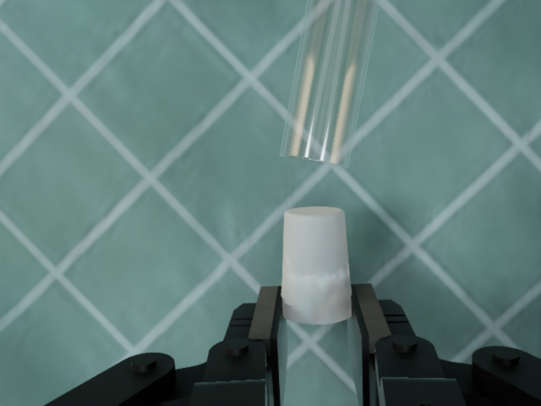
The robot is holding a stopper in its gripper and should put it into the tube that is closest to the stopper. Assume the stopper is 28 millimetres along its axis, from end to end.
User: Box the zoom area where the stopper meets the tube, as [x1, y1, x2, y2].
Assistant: [190, 110, 470, 390]
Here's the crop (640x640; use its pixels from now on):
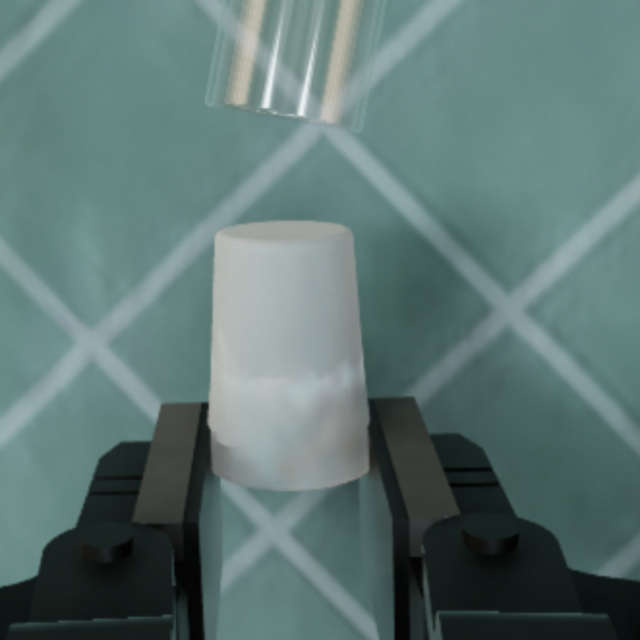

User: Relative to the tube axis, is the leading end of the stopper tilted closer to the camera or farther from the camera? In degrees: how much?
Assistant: 4 degrees closer

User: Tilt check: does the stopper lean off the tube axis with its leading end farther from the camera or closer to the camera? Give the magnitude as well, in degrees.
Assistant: 4 degrees closer

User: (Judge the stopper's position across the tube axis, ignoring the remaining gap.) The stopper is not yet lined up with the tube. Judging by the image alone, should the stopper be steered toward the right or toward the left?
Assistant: Toward the left

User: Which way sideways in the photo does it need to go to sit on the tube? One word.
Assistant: left
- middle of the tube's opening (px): (282, 117)
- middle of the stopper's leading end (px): (283, 229)
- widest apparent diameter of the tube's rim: 145 px
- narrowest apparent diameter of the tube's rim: 2 px
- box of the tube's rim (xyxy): [211, 105, 354, 130]
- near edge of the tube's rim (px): (281, 117)
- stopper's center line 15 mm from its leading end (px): (286, 356)
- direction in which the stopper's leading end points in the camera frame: [-0.04, -0.99, -0.13]

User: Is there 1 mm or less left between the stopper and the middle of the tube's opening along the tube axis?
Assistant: no
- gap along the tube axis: 12.7 mm
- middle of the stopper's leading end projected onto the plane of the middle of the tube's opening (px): (303, 121)
